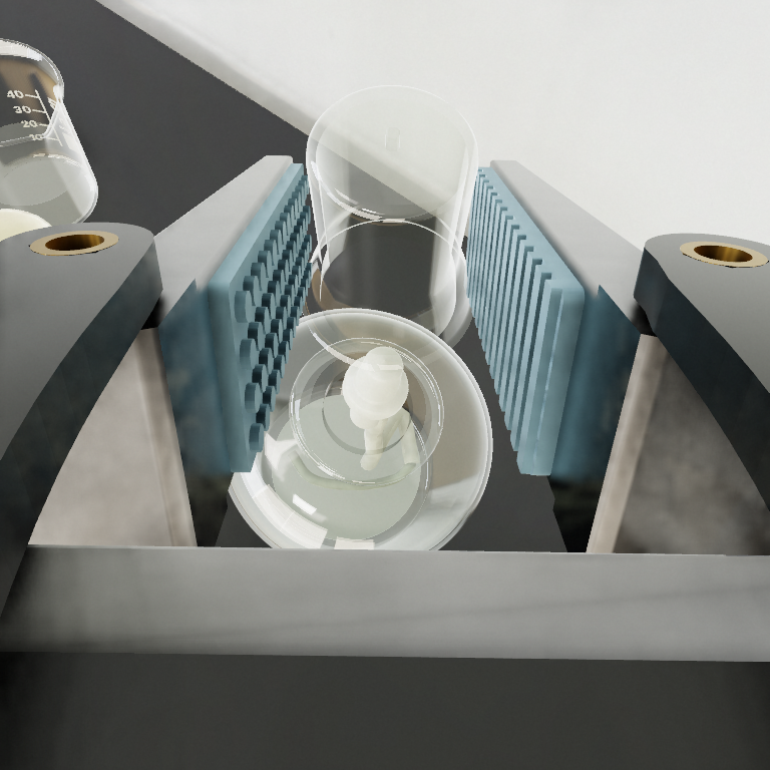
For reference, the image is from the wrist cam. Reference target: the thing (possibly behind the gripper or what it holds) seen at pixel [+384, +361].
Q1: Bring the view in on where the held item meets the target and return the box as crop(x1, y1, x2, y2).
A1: crop(220, 160, 520, 460)
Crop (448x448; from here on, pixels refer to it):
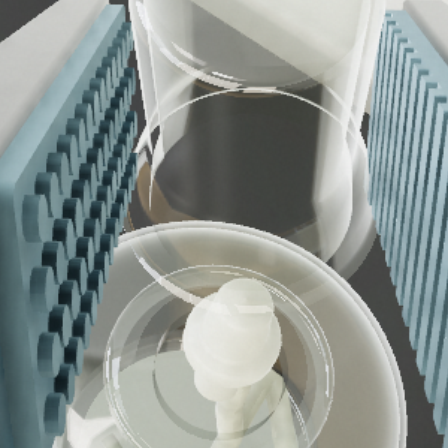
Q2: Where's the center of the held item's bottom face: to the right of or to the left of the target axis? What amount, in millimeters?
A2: left, 4 mm
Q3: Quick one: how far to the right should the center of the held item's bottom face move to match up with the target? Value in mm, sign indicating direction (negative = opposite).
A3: +4
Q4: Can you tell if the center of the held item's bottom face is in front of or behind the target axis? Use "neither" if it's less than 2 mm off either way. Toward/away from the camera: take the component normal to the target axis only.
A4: neither
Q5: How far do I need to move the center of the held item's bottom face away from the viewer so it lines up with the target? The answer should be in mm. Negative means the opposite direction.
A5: +1
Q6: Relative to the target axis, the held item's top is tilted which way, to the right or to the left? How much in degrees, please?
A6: left, 7°
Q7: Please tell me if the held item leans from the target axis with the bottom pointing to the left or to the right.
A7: right
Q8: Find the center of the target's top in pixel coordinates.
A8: [246, 300]
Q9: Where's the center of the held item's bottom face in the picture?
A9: [251, 198]
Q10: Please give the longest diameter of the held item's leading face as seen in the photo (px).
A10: 260 px
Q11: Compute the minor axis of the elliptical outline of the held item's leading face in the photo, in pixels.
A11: 227 px
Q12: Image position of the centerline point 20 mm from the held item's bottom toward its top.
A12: [253, 108]
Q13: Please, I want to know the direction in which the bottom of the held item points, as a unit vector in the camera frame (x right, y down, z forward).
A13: [-0.01, 0.37, 0.93]
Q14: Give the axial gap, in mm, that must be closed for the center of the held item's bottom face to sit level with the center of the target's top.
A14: 33 mm
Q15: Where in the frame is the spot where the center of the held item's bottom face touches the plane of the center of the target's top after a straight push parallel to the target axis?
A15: [221, 298]
